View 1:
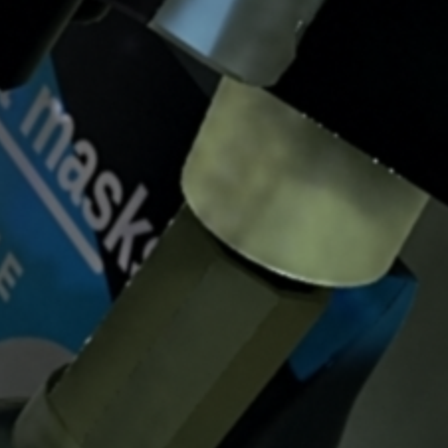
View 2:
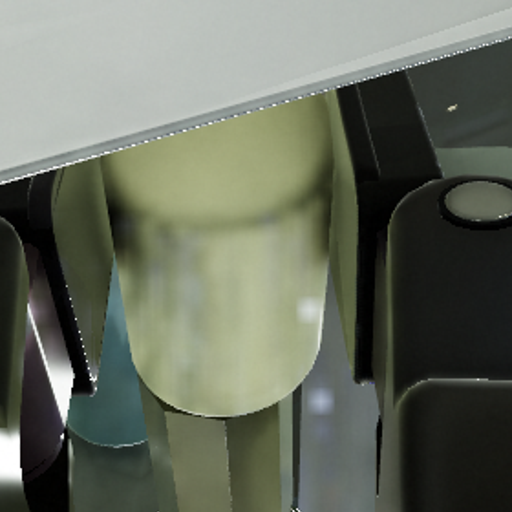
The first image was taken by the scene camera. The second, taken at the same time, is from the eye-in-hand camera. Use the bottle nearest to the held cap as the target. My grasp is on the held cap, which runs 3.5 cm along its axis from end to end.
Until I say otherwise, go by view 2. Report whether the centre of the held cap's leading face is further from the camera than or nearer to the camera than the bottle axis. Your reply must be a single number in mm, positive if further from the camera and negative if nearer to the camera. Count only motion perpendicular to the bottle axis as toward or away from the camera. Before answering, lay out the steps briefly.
View 2: bottom at (225, 340), bottle at (214, 365)
View 1: bottom at (285, 225), bottle at (263, 243)
Let g be the gap along the axis, d the offset away from view 2's camera, and s the offset to the right in view 2
s ≈ 1.7 mm
In view 2 it looks 3.1 mm out along the axis: 0.73 g + 0.69 d - 0.01 s = 3.1
In view 1 it looks 0.8 mm across the axis (right is positive): 0.92 d + 0.4 s = 0.8
Solving: g = 4.1 mm, d = 0.1 mm
Final answer: 0.1
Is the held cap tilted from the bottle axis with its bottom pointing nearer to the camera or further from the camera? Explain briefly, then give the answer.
Bottom at (225, 340)
30 mm back along its center line: (212, 170)
If it were straight, that would be at (210, 138)
The difference has a component of 27.9 px nearer to the camera
At about 4.84 px/mm, that's 27.9 / 4.84 = 5.8 mm
Its rear end leans asin(5.8 / 30) = 11° that way, so its bottom points further from the camera
Final answer: further
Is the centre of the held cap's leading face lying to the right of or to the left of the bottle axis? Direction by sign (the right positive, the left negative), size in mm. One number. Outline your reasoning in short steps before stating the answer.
Bottom at (225, 340), bottle at (214, 365)
Gap along the axis ≈ 4.1 mm
Pushed straight on, it lands at (227, 363)
Its miss has a component of 12.9 px to the right
Scale that way ≈ 7.45 px/mm
Offset = 12.9 / 7.45 = 1.7 mm
Final answer: 1.7
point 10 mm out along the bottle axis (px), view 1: (311, 178)
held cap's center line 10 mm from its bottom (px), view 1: (319, 152)
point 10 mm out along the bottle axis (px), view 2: (209, 308)
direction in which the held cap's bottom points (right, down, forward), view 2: [0.11, 0.59, 0.80]
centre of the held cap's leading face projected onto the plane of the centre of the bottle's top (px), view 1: (266, 251)
